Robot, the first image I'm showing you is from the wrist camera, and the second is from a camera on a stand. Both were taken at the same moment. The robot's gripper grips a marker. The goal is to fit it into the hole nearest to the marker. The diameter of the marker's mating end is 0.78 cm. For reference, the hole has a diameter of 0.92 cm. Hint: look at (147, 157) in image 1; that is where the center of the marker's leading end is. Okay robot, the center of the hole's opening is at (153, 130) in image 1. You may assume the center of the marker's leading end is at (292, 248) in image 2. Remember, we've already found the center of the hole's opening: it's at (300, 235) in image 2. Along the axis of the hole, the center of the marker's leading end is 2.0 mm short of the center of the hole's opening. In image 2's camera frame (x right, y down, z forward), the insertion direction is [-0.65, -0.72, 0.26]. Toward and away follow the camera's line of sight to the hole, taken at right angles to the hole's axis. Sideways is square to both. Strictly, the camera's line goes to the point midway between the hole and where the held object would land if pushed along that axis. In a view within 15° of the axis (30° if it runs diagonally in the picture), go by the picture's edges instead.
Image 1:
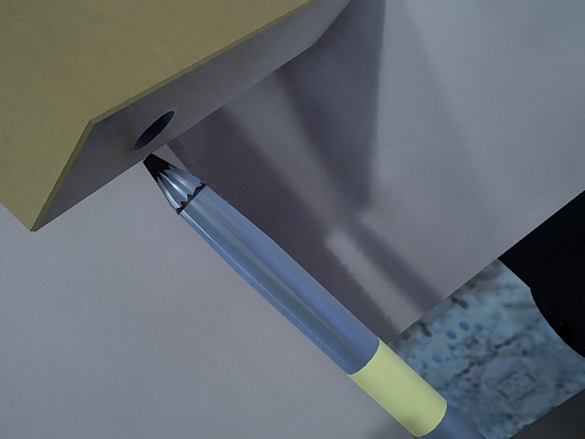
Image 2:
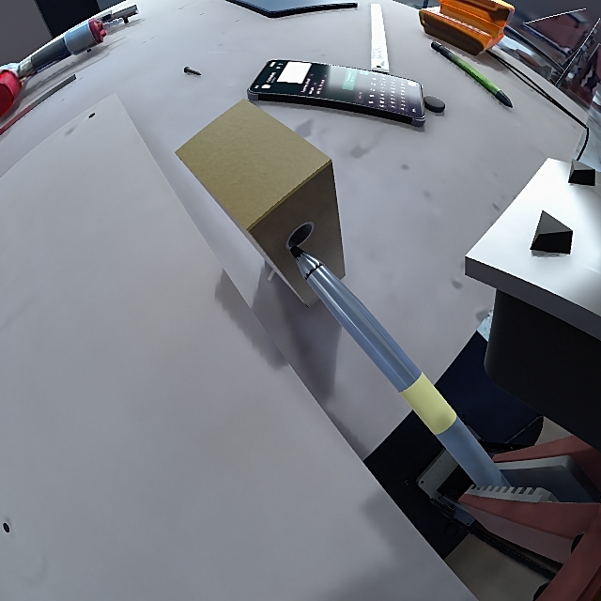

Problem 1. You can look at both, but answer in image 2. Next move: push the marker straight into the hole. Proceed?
No. Swing the marker's back end 4° to the near side, pivoting on its leading end. Move the marker 4 mm right and 2 mm to the far side. Then push it straight in.
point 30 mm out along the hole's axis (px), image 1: (281, 258)
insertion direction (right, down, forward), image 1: [-0.70, -0.71, -0.05]
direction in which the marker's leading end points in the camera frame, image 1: [-0.72, -0.68, -0.12]
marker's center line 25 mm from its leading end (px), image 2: (349, 311)
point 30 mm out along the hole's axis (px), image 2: (369, 307)
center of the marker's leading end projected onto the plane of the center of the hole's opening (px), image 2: (288, 243)
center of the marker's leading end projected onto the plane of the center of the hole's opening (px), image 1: (138, 149)
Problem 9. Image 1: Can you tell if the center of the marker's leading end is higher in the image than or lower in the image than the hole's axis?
lower
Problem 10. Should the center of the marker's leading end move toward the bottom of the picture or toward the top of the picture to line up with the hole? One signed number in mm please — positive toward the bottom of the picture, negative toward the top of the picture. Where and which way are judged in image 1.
-4
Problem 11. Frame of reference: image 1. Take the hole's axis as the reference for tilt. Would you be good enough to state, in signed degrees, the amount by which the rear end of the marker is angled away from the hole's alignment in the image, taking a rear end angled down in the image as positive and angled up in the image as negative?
-2°
